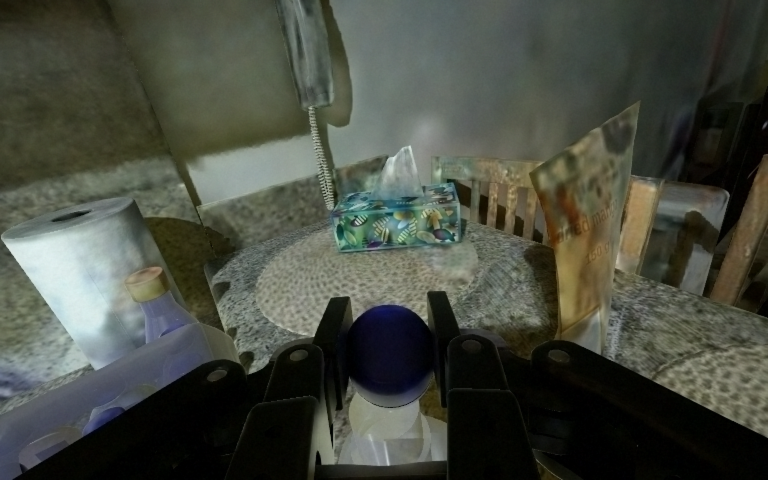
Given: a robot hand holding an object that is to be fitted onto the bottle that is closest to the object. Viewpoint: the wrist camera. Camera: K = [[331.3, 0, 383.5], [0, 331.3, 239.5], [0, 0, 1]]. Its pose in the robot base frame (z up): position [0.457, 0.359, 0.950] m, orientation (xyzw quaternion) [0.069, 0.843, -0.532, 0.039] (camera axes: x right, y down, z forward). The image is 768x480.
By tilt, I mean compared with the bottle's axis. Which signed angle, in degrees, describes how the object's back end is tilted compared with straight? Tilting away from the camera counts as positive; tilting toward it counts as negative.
-25°

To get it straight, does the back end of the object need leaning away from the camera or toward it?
Away from the camera

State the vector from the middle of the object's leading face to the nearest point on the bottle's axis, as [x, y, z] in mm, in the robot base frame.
[5.3, 6.6, 0.0]

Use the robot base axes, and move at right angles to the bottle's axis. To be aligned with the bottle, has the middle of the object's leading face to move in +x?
yes

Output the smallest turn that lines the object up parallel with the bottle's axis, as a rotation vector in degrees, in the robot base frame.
[25, 1, 0]

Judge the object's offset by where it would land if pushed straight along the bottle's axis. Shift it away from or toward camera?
Toward

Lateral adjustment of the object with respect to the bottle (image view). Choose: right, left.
Left

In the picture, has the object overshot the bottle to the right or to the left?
It has overshot to the right.

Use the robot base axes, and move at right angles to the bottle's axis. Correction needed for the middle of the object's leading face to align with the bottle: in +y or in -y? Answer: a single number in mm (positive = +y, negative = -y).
6.6

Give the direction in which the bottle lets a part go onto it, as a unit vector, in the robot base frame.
[0.00, 0.00, -1.00]
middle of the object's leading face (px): (391, 364)
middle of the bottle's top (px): (383, 406)
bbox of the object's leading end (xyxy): [350, 325, 433, 410]
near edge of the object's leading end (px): (401, 409)
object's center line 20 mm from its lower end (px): (387, 342)
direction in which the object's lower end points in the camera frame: [0.08, 0.64, 0.77]
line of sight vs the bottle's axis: 38°

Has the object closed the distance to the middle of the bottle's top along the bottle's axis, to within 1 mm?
no
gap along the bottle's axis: 13.0 mm
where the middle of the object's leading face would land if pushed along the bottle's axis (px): (395, 388)
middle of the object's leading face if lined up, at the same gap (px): (378, 381)
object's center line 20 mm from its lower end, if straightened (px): (384, 321)
